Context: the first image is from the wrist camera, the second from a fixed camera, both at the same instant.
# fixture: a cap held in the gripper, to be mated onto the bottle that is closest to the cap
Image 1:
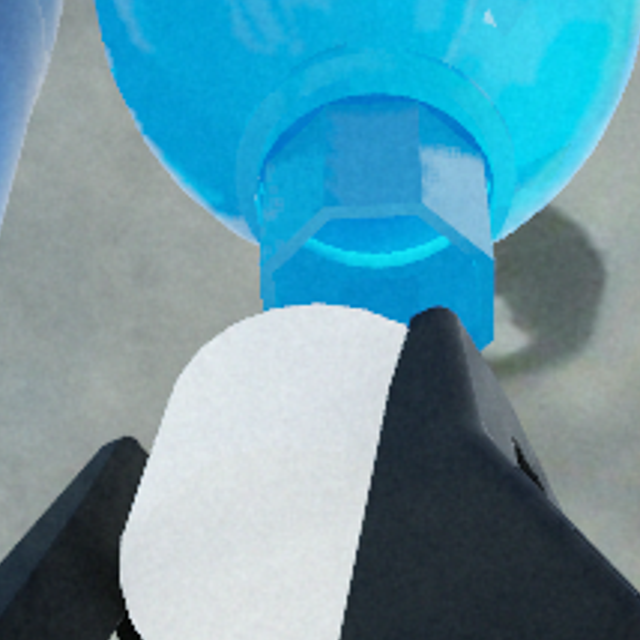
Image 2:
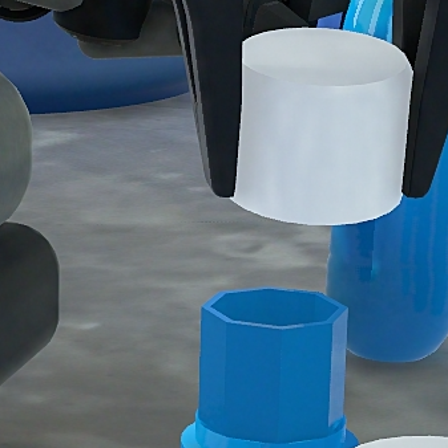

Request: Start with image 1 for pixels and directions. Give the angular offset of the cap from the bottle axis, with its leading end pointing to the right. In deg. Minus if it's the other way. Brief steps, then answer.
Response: Leading end at (324,452)
20 mm back along its center line: (303,568)
If it were straight, that would be at (322,597)
The difference has a component of 18.7 px to the left
At about 11.71 px/mm, that's 18.7 / 11.71 = 1.6 mm
Its tail end leans asin(1.6 / 20) = 5° that way, so its leading end points to the right
Answer: 5
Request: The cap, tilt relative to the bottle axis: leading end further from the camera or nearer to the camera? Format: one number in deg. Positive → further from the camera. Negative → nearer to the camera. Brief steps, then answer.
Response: If it were straight, the cap would be seen about 39° from end-on
It's seen about 30° from end-on
Its tail end leans 39 - 30 = 9° nearer to the camera, so its leading end points further from the camera
Answer: 9
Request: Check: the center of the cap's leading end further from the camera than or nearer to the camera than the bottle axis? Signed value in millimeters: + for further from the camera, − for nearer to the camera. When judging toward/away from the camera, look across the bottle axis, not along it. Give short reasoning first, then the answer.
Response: Image 1: leading end at (324,452), bottle at (378,304)
Image 2: leading end at (312,187), bottle at (274,306)
Let g be the gap along the axis, d the offset away from image 1's camera, and s the offset to the right in image 1
s ≈ -5.3 mm
In image 1 it looks 13.7 mm out along the axis: 0.56 g + 0.83 d + 0.02 s = 13.7
In image 2 it looks 20.7 mm out along the axis: 0.96 g + 0.27 d + 0.1 s = 20.7
Solving: g = 21.5 mm, d = 2.1 mm
Answer: 2.1
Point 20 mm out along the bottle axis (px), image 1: (380,424)
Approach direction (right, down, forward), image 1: [-0.02, -0.62, 0.78]
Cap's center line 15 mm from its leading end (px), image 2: (318,106)
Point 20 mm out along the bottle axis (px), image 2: (278,195)
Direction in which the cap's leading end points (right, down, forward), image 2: [-0.03, 0.91, 0.42]
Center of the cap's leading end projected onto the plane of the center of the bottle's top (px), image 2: (307,307)
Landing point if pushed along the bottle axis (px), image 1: (327,321)
